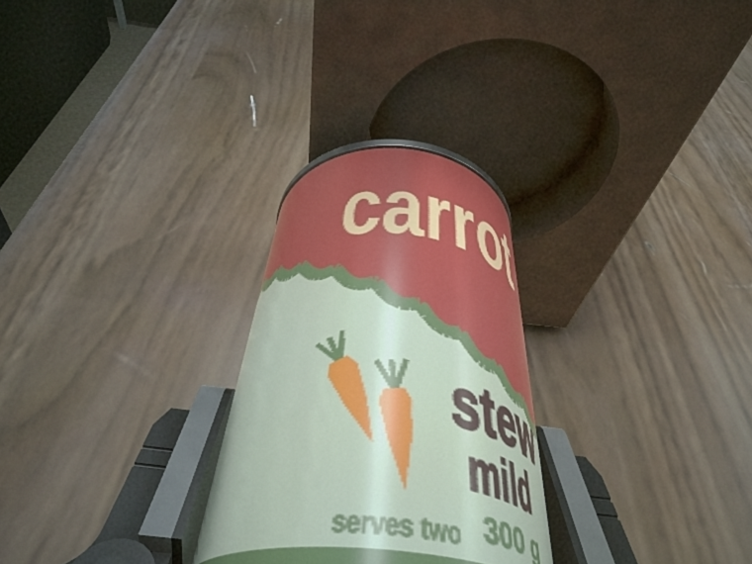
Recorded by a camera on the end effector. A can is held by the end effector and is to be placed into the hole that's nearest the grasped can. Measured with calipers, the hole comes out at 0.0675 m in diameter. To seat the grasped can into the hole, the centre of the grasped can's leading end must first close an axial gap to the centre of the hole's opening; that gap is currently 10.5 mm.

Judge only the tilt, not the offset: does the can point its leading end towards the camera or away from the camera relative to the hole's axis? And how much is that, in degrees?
Towards, 1.4 degrees

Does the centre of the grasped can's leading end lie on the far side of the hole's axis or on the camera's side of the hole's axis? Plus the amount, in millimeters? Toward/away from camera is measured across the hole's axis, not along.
Far side, 16 mm

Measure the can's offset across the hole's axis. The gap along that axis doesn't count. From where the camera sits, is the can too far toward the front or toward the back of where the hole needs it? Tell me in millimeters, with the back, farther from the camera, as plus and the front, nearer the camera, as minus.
+16 mm

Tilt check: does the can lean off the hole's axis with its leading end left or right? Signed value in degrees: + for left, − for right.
-1.1

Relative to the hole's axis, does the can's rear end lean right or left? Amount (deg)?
Left, 1.1 degrees
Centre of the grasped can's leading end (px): [393, 234]
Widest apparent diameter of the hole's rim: 258 px
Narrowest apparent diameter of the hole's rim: 205 px
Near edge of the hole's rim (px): [493, 38]
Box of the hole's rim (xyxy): [365, 39, 618, 247]
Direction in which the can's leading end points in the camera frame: [0.06, -0.77, 0.64]
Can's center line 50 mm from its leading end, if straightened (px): [387, 386]
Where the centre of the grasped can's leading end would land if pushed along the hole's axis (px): [394, 210]
